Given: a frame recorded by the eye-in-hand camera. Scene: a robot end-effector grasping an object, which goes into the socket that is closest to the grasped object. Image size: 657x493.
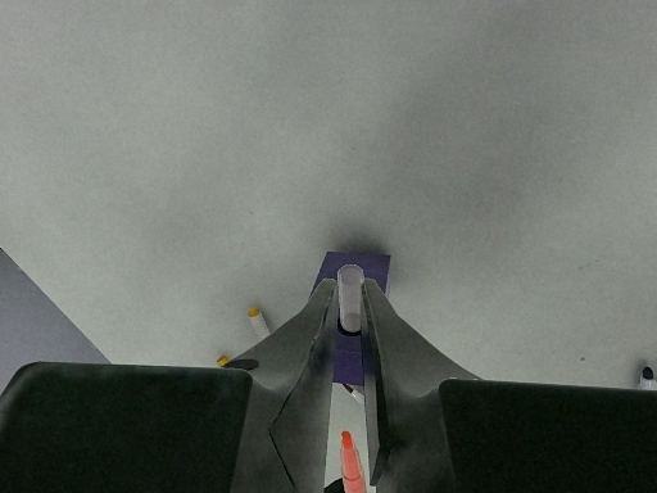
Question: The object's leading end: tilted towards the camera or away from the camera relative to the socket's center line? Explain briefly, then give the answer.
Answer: Leading end at (352, 321)
30 mm back along its center line: (350, 282)
If it were straight, that would be at (349, 262)
The difference has a component of 15.8 px towards the camera
At about 1.59 px/mm, that's 15.8 / 1.59 = 9.9 mm
Its tail end leans asin(9.9 / 30) = 19° that way, so its leading end points away from the camera
=> Away

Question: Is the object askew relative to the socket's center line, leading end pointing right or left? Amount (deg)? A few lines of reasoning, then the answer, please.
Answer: Leading end at (352, 321)
30 mm back along its center line: (350, 282)
If it were straight, that would be at (349, 262)
The difference has a component of 0.4 px right
At about 2.7 px/mm, that's 0.4 / 2.7 = 0.1 mm
Its tail end leans asin(0.1 / 30) = 0° that way
=> 0 degrees

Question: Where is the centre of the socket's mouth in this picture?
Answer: (352, 324)

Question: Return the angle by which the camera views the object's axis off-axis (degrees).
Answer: 28 degrees

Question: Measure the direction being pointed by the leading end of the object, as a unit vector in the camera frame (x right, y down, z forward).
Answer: [0.07, 0.62, 0.78]

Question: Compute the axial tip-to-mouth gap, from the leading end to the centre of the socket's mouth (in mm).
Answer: 1.7 mm

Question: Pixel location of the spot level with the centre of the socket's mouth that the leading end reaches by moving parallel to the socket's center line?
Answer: (352, 324)
